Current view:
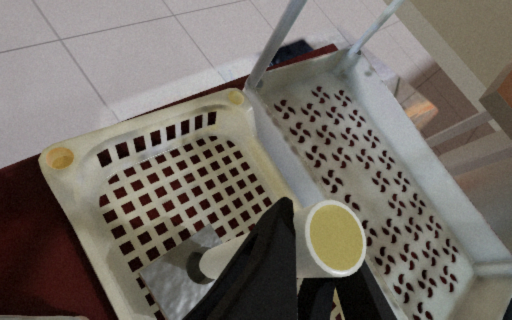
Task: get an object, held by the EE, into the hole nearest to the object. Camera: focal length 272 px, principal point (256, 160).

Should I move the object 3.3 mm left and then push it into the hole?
Yes. It's already straight, so go ahead.
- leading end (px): (209, 264)
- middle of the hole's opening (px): (204, 265)
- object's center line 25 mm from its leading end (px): (219, 262)
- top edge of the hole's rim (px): (205, 246)
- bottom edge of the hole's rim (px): (202, 284)
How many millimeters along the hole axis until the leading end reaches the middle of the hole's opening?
Can't tell exactly from nearly end-on: about 0 to 14 mm. A look from the side would settle it.
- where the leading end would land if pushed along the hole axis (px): (208, 264)
